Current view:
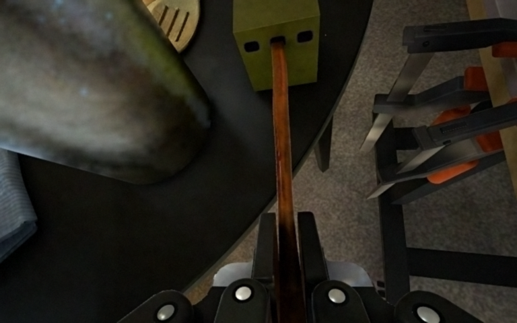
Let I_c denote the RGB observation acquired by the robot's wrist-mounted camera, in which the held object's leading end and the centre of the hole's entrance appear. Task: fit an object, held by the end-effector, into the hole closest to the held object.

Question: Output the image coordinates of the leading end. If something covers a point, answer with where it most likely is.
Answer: [277, 44]
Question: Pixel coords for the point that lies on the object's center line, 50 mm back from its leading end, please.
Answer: [280, 96]
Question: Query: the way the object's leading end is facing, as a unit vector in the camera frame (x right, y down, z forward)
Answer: [0.00, -0.89, 0.46]
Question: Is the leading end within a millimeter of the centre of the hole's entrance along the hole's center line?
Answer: Yes
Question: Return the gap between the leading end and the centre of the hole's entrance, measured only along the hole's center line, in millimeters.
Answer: 0.6 mm
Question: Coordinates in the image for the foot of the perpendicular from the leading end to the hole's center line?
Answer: [277, 42]
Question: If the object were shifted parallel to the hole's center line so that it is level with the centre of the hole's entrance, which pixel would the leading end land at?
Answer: [277, 44]
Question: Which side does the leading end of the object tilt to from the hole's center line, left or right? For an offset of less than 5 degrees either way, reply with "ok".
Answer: ok
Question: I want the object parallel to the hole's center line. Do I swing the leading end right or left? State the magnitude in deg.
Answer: Left, 1 degree
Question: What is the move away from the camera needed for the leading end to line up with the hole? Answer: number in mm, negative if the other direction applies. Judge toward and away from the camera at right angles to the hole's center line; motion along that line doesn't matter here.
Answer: -2.1
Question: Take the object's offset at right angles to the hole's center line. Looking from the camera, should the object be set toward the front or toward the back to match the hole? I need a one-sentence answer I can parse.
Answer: It should be set toward the front.
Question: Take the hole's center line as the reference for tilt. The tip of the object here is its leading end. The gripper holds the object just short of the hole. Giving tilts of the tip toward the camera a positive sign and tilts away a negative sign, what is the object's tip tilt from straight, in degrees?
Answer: -7°
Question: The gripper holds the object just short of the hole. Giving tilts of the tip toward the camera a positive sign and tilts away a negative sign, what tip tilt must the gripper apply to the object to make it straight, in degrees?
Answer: +7°
